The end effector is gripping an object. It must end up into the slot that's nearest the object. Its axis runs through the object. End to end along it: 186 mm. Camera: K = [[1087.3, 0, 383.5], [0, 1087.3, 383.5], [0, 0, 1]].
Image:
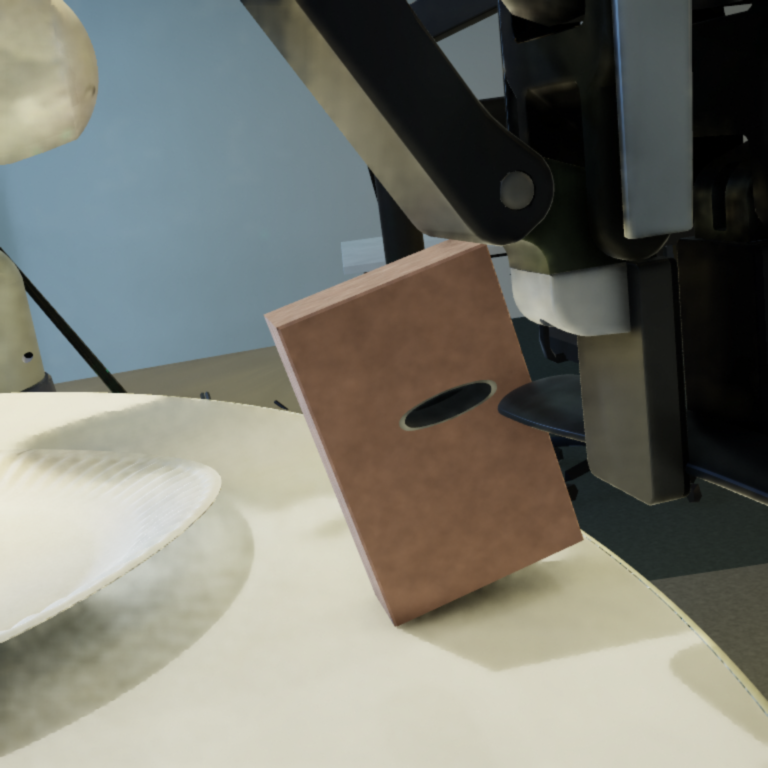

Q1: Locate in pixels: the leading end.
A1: [522, 390]
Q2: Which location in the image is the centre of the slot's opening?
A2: [448, 404]
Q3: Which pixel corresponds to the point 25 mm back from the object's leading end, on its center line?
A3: [571, 404]
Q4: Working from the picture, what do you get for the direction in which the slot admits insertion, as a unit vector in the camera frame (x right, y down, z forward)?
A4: [-0.25, -0.21, 0.95]
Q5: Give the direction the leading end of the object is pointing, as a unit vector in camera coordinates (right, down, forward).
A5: [-0.27, -0.11, 0.96]
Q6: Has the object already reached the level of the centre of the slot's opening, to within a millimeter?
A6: No
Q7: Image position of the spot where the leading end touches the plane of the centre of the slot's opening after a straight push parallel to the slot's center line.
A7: [496, 374]
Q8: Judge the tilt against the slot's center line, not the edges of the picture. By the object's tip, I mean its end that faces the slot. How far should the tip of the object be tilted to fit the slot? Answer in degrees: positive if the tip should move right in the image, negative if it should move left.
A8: +2°
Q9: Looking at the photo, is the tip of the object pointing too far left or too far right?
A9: It's pointing too far left.
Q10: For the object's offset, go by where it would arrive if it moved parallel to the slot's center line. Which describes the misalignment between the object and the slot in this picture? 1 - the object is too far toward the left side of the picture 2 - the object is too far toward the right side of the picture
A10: 2
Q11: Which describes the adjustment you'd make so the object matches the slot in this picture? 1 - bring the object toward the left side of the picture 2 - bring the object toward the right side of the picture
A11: 1
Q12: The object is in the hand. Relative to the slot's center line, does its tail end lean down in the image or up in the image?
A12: Up
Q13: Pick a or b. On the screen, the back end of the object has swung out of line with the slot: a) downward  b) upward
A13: b
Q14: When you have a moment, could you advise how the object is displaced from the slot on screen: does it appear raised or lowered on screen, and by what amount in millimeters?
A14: Raised, 6.7 mm
